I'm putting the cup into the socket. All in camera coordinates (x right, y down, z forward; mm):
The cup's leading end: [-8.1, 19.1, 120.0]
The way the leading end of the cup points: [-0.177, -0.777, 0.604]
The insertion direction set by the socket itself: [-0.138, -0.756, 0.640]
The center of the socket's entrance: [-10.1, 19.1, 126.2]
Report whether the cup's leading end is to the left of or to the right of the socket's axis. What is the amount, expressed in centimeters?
Right, 0.15 cm
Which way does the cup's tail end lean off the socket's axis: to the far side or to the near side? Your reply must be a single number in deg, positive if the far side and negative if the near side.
2.4
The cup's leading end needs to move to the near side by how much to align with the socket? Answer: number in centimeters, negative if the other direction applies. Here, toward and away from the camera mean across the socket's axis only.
-0.47
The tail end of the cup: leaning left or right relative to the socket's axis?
Right
